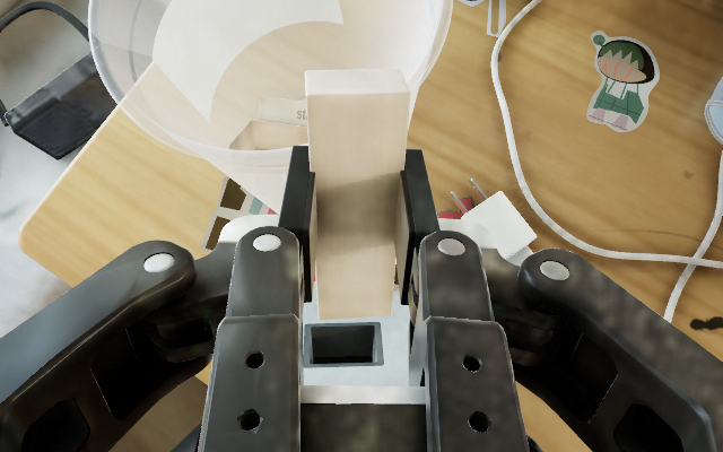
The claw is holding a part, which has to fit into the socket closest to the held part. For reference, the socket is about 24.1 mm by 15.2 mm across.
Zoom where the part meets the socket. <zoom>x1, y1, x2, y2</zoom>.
<zoom>130, 0, 530, 400</zoom>
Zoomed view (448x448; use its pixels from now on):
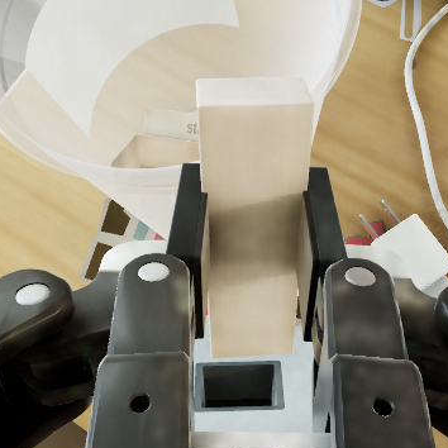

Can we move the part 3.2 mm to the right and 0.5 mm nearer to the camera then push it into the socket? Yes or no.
No. That move goes the wrong way. Swing the part's rear end 7 degrees nearer to the camera, pivoting on its leading end. Twist it 3 degrees clockwise, as seen from its rear end. Move the part 3.2 mm to the left and 0.5 mm nearer to the camera. Then guide it straight in.

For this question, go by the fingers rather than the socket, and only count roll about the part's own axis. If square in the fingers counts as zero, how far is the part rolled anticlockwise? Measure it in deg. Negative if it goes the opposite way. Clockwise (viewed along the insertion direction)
5

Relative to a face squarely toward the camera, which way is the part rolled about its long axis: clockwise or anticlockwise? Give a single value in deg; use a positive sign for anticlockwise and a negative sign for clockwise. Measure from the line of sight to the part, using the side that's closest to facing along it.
6
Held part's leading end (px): (249, 337)
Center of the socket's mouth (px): (238, 385)
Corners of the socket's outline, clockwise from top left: (202, 366), (274, 364), (277, 405), (201, 407)
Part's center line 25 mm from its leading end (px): (250, 273)
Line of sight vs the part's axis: 42 degrees
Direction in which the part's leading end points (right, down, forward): [-0.02, 0.77, 0.63]
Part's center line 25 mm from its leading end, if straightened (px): (251, 282)
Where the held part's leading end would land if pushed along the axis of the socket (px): (248, 384)
